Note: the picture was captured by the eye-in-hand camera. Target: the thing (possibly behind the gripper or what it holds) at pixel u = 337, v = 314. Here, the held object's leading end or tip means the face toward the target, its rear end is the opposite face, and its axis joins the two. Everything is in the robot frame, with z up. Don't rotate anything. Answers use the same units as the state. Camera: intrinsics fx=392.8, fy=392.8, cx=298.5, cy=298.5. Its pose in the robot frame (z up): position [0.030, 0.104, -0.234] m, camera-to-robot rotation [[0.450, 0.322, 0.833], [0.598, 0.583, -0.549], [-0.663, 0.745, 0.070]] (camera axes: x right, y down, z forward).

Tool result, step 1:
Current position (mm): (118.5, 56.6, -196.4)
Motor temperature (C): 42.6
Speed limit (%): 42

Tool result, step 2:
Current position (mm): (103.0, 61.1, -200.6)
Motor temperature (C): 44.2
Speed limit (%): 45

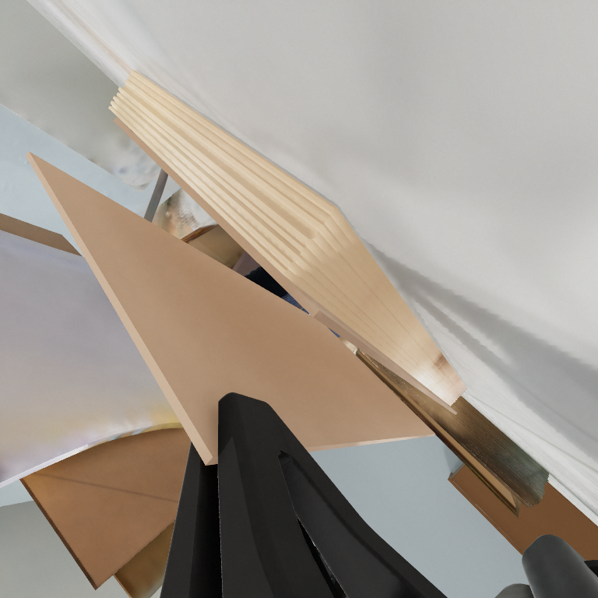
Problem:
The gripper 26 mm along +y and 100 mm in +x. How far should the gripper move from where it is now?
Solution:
(100.0, 26.0, 0.0)
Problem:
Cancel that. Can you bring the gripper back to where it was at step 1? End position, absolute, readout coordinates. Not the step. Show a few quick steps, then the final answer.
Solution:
Now at (103.0, 61.1, -200.6)
Move by (15.5, -4.5, 4.2)
x: 103.0 + 15.5 = 118.5
y: 61.1 - 4.5 = 56.6
z: -200.6 + 4.2 = -196.4
So: (118.5, 56.6, -196.4)
